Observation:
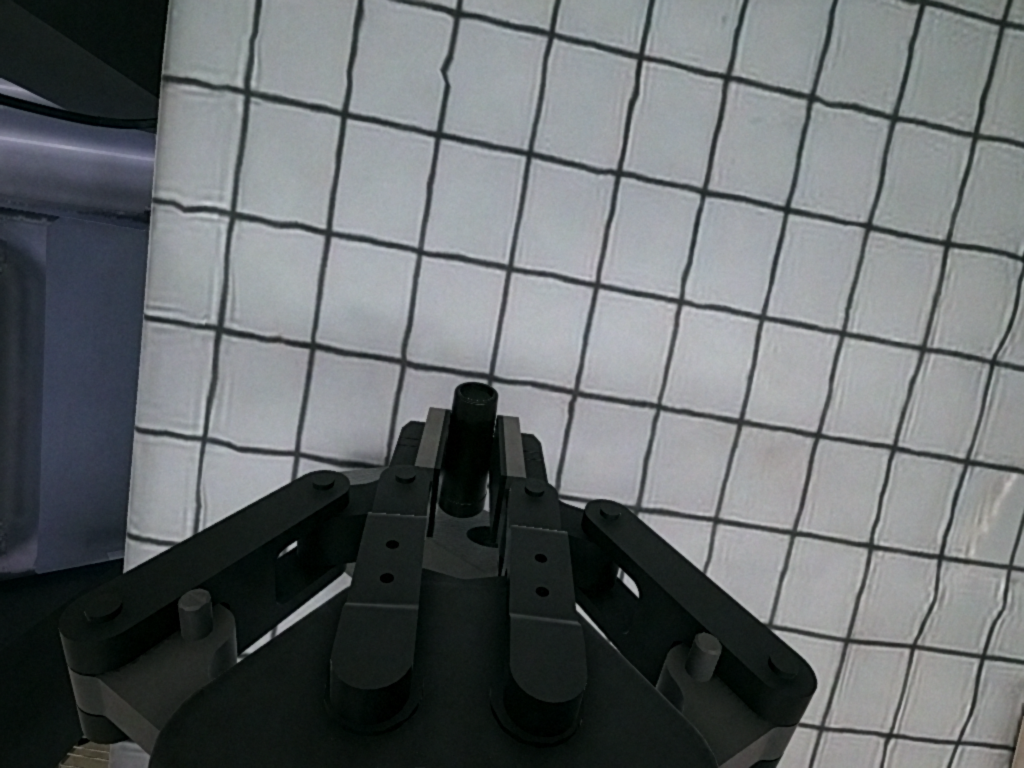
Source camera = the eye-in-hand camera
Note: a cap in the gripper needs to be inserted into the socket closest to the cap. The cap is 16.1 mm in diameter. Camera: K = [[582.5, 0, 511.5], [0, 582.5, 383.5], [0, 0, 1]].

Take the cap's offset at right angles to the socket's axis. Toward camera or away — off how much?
7.5 mm away from the camera.
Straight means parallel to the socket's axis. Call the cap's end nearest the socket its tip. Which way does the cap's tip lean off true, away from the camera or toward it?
Away
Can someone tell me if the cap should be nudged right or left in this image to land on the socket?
It should be nudged right.
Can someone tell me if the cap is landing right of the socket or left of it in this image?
It's landing left of it.
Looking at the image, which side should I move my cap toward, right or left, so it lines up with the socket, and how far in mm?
Right, 12.1 mm
